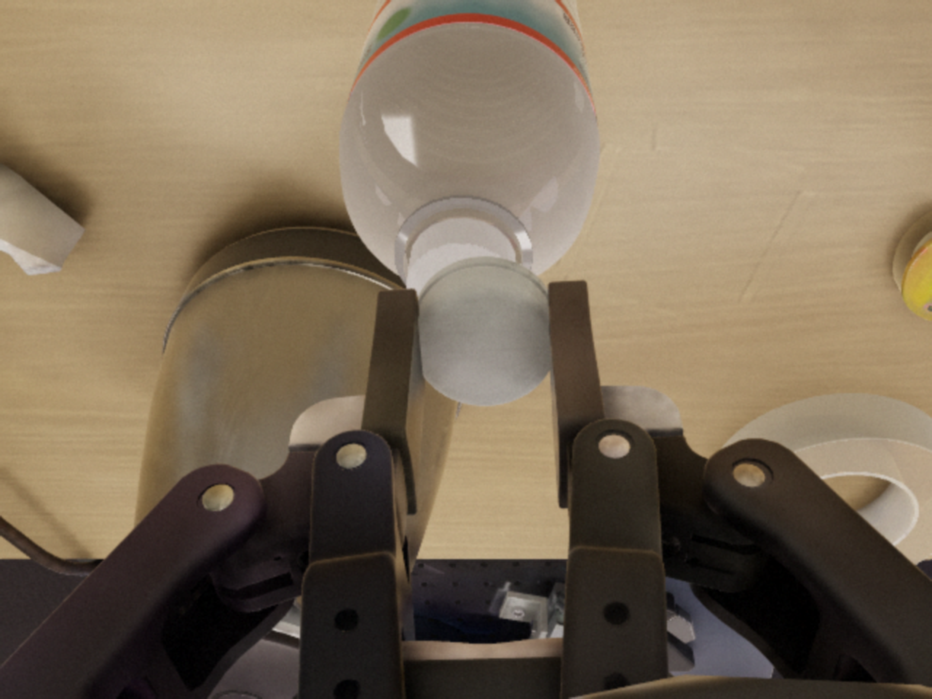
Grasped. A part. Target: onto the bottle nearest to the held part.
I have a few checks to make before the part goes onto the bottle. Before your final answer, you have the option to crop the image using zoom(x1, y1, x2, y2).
zoom(340, 180, 640, 480)
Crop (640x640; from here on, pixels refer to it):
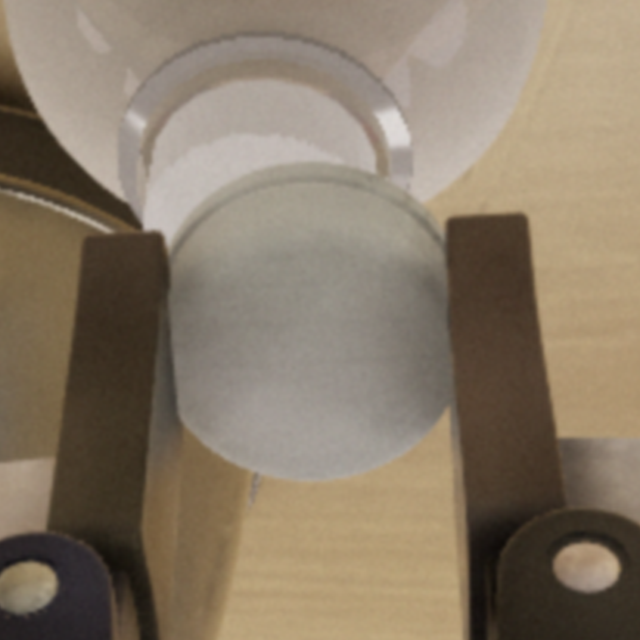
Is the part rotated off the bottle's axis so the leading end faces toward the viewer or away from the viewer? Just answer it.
Away
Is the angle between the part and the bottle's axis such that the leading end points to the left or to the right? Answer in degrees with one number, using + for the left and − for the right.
0
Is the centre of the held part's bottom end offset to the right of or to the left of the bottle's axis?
Right
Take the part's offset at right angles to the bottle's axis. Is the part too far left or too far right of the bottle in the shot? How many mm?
Right, 4.9 mm
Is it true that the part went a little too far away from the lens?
Yes
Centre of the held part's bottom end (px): [310, 296]
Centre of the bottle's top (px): [260, 232]
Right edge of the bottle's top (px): [379, 237]
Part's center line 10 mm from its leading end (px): [309, 354]
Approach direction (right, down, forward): [0.03, -0.66, 0.75]
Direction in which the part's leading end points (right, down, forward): [0.02, -0.54, 0.84]
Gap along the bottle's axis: 5.8 mm
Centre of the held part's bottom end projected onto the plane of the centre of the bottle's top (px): [311, 257]
